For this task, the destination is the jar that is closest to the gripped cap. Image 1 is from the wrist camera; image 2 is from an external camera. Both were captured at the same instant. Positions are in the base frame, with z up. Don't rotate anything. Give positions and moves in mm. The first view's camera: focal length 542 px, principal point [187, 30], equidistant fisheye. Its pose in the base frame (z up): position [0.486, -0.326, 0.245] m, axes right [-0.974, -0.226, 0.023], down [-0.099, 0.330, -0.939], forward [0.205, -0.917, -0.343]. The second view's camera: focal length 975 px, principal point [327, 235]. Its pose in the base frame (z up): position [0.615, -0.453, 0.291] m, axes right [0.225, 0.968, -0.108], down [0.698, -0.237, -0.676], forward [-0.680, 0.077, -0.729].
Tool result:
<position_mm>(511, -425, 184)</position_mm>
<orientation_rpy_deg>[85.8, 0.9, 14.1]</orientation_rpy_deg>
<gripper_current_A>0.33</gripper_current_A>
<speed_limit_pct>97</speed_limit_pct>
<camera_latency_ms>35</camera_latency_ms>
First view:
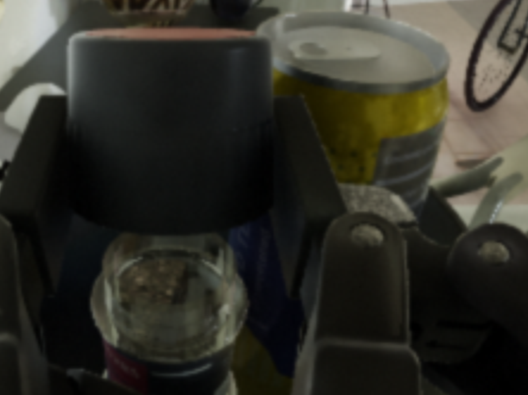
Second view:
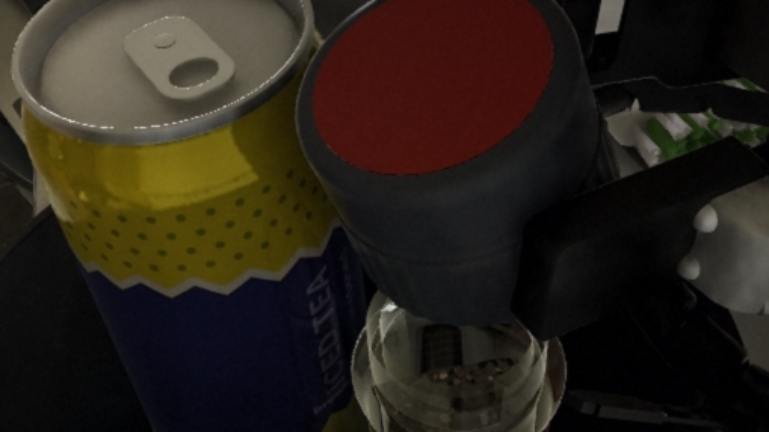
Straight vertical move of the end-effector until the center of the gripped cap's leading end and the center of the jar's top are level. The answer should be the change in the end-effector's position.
(0, 0, -26)

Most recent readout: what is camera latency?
35 ms

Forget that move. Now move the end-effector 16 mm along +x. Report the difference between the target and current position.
(16, 0, 0)
